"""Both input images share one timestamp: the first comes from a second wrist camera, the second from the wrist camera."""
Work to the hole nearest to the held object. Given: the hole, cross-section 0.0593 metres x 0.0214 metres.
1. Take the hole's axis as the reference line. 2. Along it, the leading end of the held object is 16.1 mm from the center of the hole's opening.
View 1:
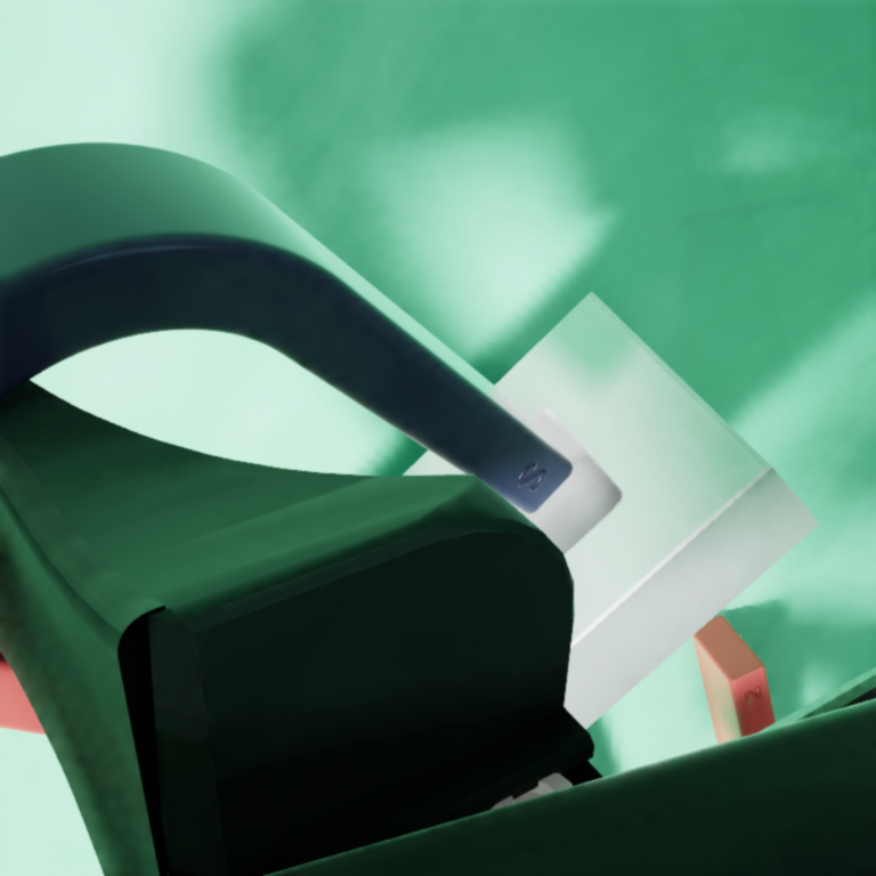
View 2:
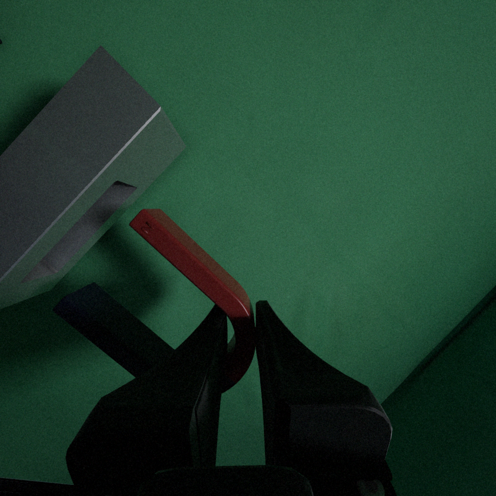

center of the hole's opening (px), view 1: (444, 581)
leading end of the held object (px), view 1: (392, 578)
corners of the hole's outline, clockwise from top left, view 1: (286, 654), (546, 405), (626, 496), (340, 760)
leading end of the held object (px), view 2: (108, 255)
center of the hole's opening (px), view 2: (83, 231)
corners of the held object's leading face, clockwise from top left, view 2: (142, 208), (160, 208), (82, 292), (48, 309)
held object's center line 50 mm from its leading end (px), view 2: (191, 328)
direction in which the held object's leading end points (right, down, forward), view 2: [-0.71, -0.69, -0.13]
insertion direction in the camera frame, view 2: [-0.71, -0.69, -0.13]
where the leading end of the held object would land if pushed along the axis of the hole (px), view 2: (79, 230)
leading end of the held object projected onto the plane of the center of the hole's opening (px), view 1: (451, 604)
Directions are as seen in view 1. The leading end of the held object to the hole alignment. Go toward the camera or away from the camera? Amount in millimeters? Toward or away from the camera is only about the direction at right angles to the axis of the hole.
away, 2.9 mm
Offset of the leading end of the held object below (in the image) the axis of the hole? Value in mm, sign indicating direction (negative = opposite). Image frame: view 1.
2.8
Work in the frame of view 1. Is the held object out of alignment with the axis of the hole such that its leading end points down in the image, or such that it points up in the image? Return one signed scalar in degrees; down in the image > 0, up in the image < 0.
0
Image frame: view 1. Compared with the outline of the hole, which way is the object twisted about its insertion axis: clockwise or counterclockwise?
It's twisted counterclockwise.
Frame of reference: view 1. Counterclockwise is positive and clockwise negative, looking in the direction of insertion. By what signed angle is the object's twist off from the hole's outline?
+4°
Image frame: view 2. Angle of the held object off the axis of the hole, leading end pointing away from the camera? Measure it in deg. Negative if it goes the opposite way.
0
